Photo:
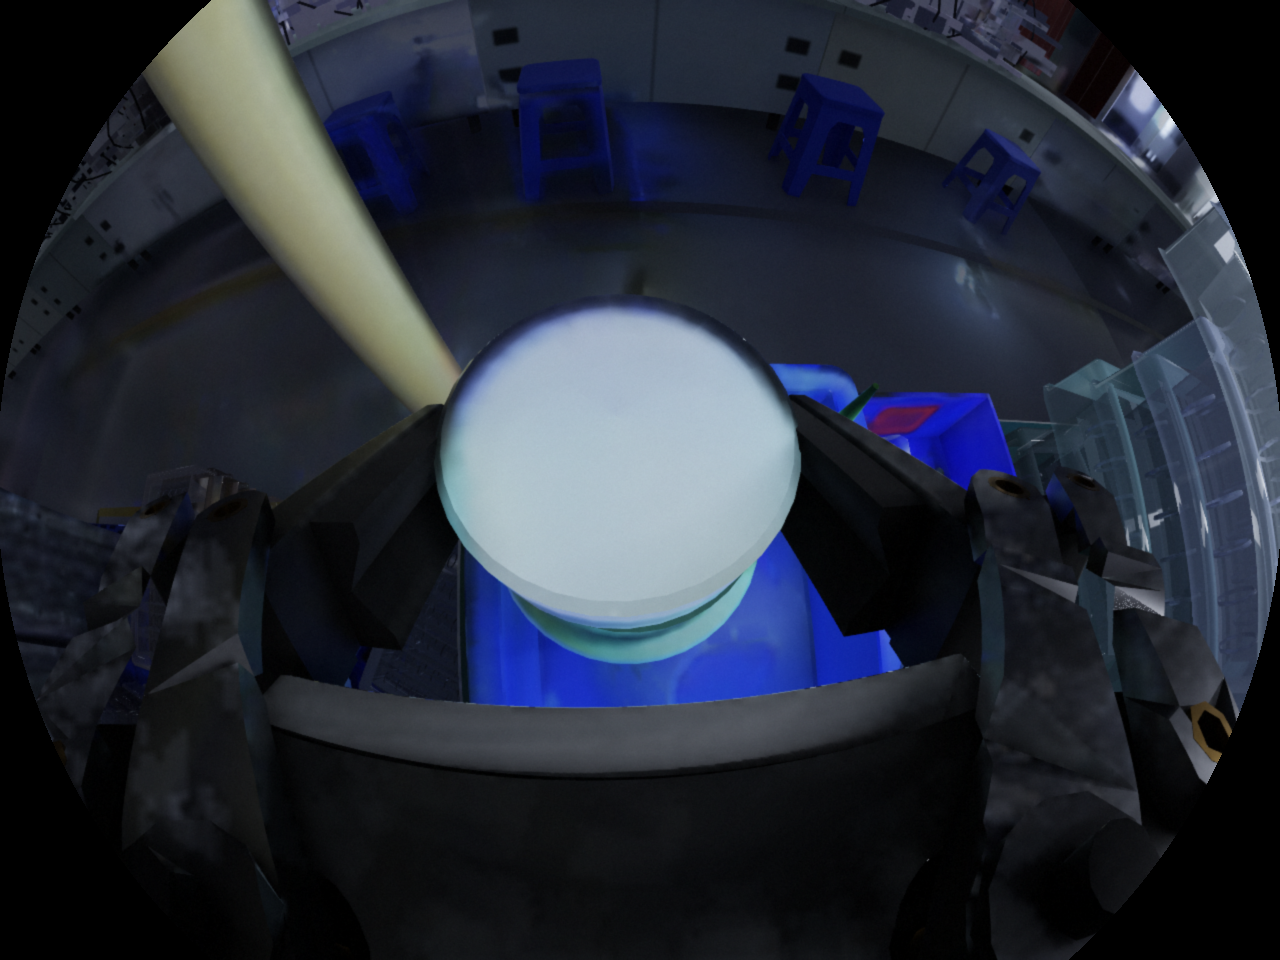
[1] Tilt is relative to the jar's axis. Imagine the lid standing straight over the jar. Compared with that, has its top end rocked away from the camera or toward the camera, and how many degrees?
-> Away from the camera, 7 degrees.
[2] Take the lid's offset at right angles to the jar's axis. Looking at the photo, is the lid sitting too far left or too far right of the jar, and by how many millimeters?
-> Too far left, 3 mm
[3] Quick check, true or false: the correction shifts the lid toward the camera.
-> True
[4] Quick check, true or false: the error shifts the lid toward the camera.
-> False
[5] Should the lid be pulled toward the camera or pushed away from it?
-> pulled
